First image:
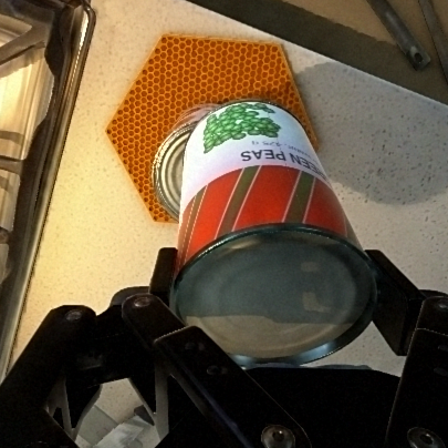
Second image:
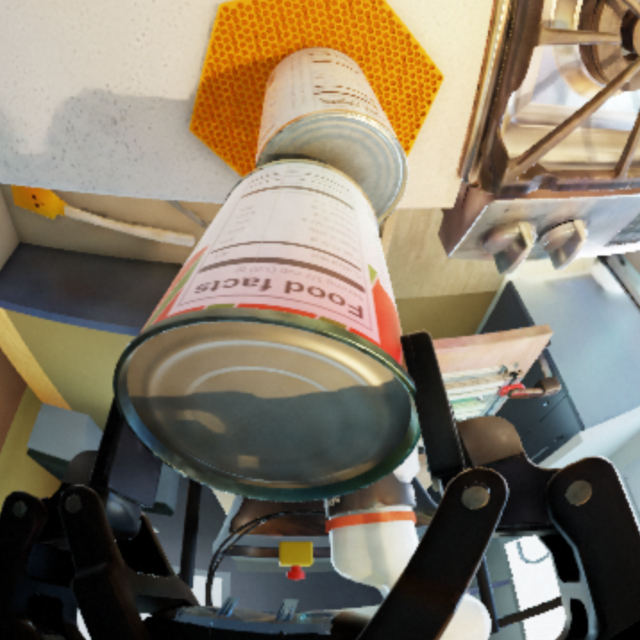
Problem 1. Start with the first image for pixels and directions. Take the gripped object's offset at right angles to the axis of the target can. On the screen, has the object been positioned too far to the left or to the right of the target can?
It has been positioned too far to the right.
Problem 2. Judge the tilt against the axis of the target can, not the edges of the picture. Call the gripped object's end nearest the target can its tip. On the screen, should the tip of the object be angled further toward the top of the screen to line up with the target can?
No
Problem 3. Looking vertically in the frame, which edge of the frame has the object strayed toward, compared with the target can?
The top edge
